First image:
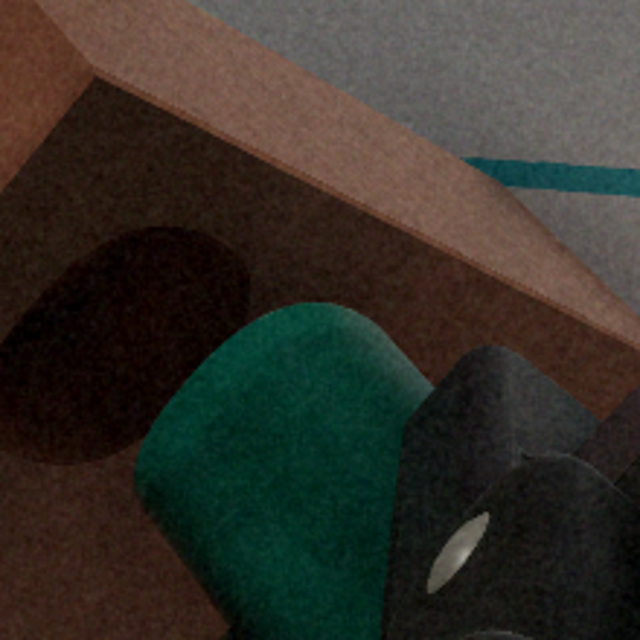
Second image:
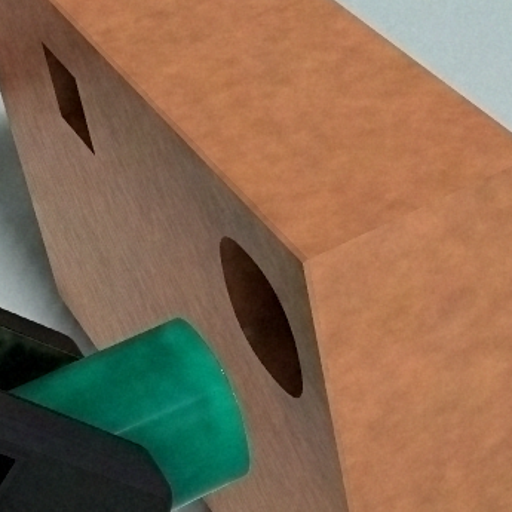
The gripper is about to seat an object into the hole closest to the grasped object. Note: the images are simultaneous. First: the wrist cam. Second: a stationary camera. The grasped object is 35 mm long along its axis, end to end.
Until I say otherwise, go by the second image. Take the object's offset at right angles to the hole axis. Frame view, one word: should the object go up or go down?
up
